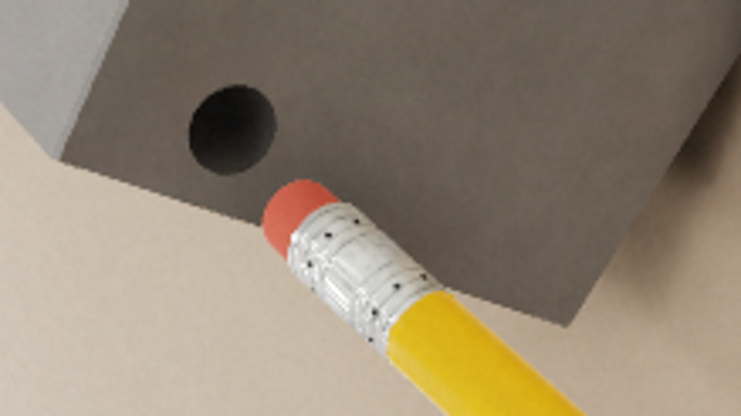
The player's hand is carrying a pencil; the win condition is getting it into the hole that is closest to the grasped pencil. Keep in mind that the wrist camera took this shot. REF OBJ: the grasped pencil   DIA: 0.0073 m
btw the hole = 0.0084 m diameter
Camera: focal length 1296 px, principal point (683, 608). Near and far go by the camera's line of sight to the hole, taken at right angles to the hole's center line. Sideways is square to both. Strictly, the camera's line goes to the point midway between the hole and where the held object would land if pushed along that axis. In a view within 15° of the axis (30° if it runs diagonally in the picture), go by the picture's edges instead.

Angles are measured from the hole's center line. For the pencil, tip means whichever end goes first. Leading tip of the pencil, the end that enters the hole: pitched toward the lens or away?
Toward the lens

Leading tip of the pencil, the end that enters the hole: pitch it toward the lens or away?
Away

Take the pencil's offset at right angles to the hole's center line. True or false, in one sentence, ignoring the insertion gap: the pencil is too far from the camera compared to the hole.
False, it is not too far from the camera.
